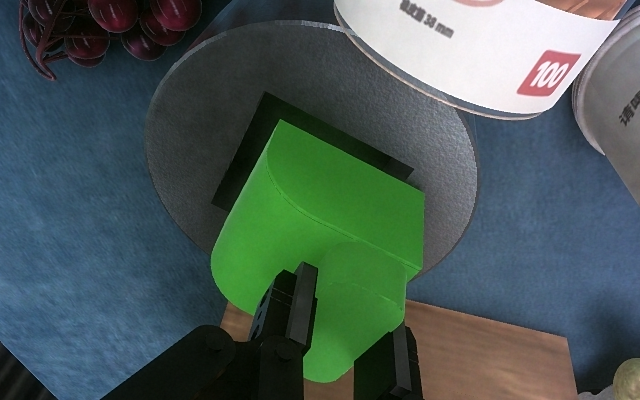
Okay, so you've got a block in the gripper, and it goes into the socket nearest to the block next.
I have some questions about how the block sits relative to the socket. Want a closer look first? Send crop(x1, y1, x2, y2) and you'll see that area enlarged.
crop(110, 0, 490, 380)
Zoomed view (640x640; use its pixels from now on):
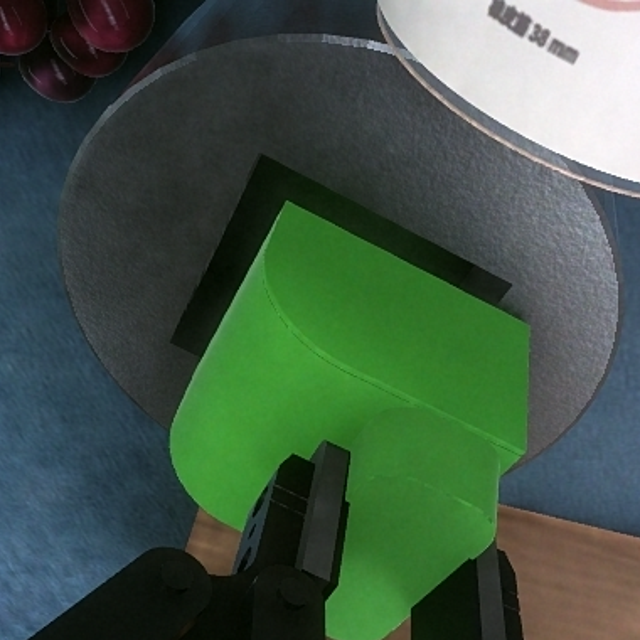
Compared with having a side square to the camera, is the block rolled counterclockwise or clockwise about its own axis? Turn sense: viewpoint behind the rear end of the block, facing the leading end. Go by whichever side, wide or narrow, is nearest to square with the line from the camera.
Clockwise
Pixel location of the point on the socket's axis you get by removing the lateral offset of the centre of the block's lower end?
(326, 322)
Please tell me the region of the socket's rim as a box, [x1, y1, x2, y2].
[168, 152, 513, 444]
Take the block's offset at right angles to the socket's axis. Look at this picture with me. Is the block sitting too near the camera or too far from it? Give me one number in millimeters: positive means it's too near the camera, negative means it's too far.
-6 mm
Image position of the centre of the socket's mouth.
(329, 315)
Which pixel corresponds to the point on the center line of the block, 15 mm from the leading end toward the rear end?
(340, 393)
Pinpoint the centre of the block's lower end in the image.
(351, 350)
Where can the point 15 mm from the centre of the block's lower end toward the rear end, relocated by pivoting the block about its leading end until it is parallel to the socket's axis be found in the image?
(340, 392)
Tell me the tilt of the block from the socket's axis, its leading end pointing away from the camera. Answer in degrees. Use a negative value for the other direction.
-1
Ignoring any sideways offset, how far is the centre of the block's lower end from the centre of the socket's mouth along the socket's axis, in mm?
3 mm
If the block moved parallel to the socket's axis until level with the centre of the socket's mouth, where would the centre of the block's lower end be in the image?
(353, 342)
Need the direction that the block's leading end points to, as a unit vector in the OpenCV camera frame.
[0.17, -0.65, 0.74]
